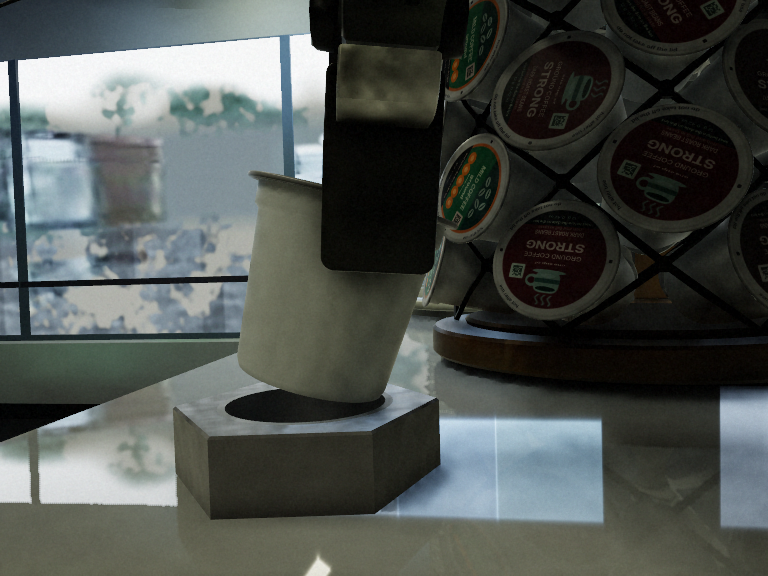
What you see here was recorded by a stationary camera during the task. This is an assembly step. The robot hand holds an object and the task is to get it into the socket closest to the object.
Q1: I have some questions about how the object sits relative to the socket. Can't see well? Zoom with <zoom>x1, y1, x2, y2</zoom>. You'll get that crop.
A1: <zoom>150, 170, 470, 490</zoom>
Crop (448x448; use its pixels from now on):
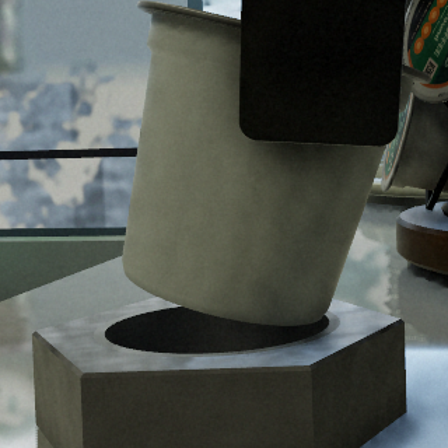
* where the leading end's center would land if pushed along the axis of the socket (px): [225, 328]
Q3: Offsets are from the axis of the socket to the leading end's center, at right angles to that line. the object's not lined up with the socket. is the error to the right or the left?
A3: to the right
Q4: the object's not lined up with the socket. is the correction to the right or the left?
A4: to the left
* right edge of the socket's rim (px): [329, 318]
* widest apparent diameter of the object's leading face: 208 px
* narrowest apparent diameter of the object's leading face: 53 px
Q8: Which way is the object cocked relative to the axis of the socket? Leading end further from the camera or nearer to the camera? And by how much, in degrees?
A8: 5° further
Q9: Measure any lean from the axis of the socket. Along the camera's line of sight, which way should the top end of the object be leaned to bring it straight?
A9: Away from the camera
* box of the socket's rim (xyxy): [104, 302, 329, 353]
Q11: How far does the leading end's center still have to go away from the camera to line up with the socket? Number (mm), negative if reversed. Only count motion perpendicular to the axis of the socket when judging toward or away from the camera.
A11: 3.5
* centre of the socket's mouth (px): [218, 324]
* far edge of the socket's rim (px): [218, 302]
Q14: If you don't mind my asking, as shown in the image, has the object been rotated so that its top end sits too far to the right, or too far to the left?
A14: Its top end sits 15° too far to the right.
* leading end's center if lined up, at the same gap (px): [217, 287]
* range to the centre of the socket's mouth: 15.2 cm
